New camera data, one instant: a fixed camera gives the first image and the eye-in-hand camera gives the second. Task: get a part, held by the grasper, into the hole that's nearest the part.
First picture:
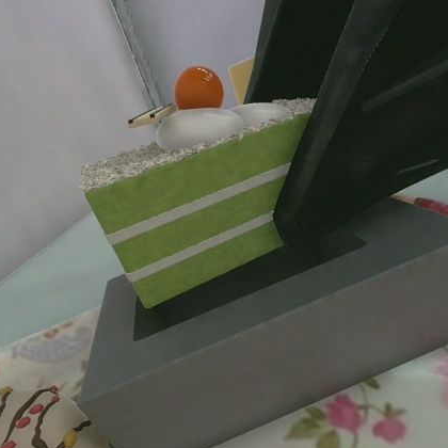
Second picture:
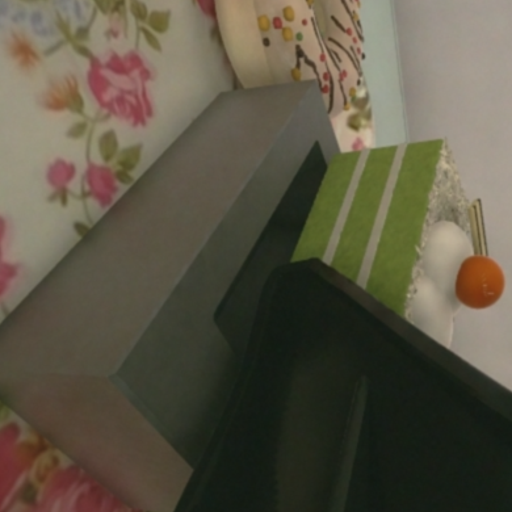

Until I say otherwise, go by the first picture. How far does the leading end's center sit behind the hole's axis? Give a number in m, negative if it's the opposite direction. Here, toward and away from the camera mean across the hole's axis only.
+0.0051
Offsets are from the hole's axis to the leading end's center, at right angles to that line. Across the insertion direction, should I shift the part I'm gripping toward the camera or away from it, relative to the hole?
I should shift it toward the camera.
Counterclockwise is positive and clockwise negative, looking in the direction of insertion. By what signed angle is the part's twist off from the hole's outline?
+10°
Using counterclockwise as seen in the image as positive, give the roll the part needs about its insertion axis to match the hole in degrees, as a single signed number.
-10
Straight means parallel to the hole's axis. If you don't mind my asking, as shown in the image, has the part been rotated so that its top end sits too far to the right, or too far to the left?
Its top end sits 4° too far to the right.
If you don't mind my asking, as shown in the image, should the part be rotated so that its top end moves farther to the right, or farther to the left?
Its top end should move 4° farther to the left.
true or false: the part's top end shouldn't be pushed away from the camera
false
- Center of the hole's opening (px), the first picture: (237, 265)
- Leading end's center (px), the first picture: (233, 240)
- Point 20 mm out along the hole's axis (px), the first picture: (216, 205)
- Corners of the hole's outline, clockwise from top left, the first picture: (136, 281), (312, 210), (370, 243), (132, 342)
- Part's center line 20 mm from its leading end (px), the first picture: (217, 178)
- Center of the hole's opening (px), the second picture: (296, 259)
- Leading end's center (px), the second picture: (321, 278)
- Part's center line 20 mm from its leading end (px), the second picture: (393, 277)
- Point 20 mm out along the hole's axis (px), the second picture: (369, 257)
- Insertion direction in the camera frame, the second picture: [-0.95, 0.03, 0.33]
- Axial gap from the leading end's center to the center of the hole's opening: 0.0060 m
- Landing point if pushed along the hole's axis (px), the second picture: (300, 278)
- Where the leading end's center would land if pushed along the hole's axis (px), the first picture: (238, 256)
